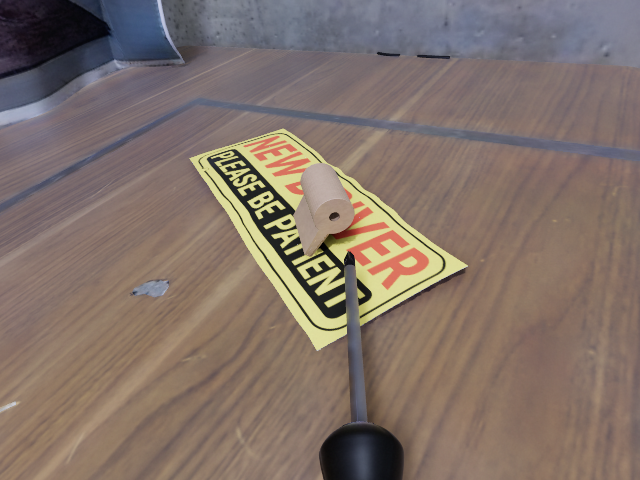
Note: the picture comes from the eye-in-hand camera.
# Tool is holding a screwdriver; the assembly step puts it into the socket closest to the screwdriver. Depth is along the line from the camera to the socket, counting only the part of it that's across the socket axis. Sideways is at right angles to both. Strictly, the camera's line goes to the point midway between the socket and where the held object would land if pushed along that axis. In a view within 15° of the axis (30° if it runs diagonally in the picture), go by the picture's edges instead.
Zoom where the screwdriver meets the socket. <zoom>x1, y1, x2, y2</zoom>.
<zoom>300, 180, 400, 280</zoom>
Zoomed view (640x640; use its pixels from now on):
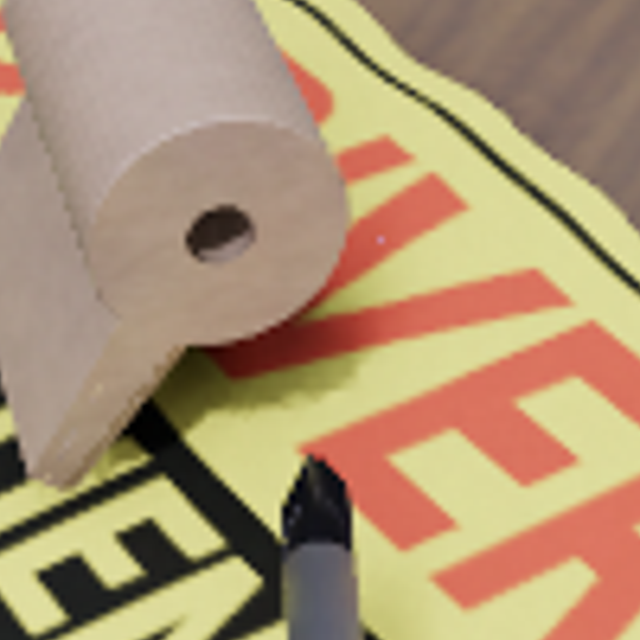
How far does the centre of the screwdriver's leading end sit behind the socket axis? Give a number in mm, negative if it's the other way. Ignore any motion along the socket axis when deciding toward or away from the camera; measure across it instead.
-0.2
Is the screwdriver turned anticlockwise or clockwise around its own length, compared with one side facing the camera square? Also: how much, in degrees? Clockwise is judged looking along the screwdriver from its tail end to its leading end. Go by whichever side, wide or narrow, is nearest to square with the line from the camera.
Unclear from this view: probably between 37° clockwise and 7° clockwise. I'd look again from closer, or from another side.
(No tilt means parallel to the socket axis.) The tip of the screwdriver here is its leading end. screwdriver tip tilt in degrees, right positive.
12
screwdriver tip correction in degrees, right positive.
-12
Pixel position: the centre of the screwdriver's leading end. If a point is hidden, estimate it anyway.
(313, 460)
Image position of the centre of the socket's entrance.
(220, 236)
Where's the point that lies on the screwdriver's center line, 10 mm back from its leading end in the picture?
(317, 537)
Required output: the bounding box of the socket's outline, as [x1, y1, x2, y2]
[186, 206, 254, 264]
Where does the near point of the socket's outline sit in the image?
(209, 209)
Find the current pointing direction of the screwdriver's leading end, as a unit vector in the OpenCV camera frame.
[0.02, -0.61, 0.79]
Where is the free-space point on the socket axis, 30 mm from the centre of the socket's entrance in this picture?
(302, 427)
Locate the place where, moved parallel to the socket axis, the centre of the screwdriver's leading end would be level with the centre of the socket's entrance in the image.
(217, 235)
